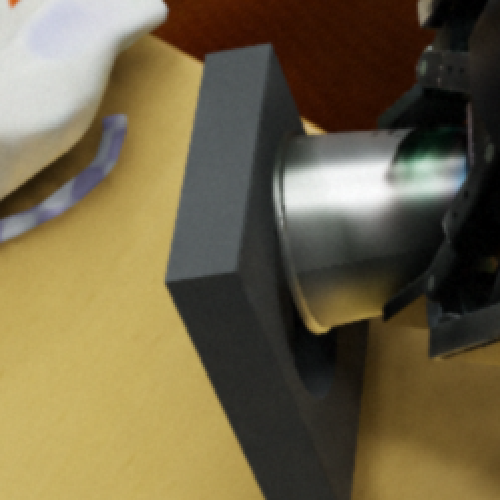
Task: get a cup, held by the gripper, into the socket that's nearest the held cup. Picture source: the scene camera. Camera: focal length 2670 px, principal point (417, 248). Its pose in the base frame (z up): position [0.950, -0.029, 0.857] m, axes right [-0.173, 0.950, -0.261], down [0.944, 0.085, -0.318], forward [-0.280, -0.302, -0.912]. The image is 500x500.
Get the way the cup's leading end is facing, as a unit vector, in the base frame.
[0.25, -0.97, 0.02]

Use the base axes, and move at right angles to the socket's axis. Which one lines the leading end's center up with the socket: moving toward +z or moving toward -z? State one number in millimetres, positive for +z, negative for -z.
-9.6

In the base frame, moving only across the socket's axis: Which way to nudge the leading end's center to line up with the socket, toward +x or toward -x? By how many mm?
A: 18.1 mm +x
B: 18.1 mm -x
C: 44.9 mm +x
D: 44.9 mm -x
A

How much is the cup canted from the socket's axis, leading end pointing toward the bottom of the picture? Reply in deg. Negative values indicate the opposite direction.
0

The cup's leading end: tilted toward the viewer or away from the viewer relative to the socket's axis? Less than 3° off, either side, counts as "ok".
ok

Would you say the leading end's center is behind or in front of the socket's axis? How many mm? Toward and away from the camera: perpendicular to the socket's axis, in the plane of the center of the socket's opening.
Unclear from this view: probably between 7.0 mm in front and 4.0 mm behind. A closer look or another angle would help.

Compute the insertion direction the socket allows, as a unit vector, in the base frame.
[0.24, -0.97, 0.00]

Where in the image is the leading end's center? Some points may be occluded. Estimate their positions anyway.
(304, 232)

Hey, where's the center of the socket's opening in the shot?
(306, 295)

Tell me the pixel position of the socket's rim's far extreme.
(333, 290)

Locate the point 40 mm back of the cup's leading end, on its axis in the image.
(420, 214)

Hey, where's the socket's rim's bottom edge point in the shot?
(322, 397)

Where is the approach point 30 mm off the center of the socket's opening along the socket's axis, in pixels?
(393, 282)

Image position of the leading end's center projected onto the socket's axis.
(315, 294)

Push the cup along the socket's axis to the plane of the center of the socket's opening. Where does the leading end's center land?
(295, 234)

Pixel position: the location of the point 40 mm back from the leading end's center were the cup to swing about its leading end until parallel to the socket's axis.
(420, 214)
